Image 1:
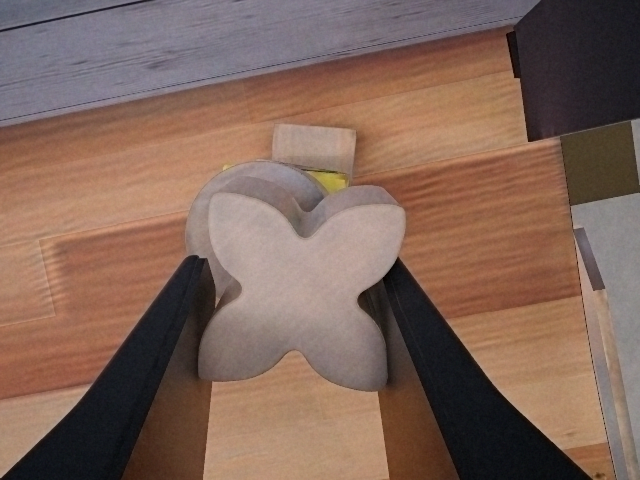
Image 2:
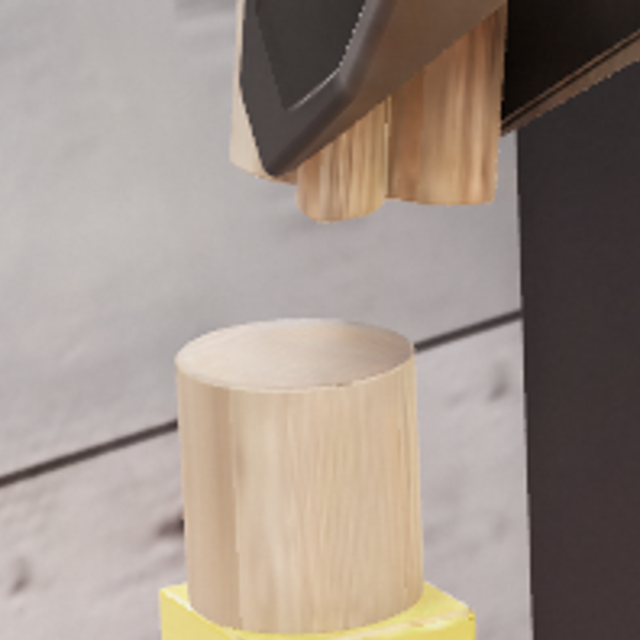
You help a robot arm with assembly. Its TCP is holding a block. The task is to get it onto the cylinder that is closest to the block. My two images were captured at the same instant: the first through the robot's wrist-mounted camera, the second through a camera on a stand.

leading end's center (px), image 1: (302, 256)
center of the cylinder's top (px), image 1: (260, 237)
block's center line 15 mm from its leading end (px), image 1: (301, 278)
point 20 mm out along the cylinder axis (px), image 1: (243, 247)
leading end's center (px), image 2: (361, 182)
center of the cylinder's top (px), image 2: (295, 353)
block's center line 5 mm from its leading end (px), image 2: (363, 141)
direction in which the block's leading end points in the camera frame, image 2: [-0.05, 0.93, 0.37]
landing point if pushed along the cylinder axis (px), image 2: (368, 340)
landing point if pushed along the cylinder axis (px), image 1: (310, 245)
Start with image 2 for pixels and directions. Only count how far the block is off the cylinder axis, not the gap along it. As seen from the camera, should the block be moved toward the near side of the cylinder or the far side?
near
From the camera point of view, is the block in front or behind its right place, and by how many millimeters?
Behind, 3.6 mm
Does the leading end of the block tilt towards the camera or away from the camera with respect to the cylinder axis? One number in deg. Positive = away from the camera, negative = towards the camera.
3
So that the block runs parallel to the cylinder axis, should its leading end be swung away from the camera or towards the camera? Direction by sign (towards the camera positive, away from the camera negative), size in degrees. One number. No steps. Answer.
3
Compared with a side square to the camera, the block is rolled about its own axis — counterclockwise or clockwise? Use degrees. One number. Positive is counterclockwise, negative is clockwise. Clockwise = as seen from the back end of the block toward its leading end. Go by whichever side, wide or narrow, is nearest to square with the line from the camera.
29
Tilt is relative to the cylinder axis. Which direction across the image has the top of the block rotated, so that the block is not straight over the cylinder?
Right
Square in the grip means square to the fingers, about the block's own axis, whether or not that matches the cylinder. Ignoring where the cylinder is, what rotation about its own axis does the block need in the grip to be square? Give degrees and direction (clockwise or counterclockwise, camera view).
5° counterclockwise
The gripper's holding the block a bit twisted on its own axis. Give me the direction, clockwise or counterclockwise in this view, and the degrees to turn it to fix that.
Counterclockwise, 5°
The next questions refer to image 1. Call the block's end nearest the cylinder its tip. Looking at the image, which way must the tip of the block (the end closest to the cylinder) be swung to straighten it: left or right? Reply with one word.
right
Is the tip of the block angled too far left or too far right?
Too far left
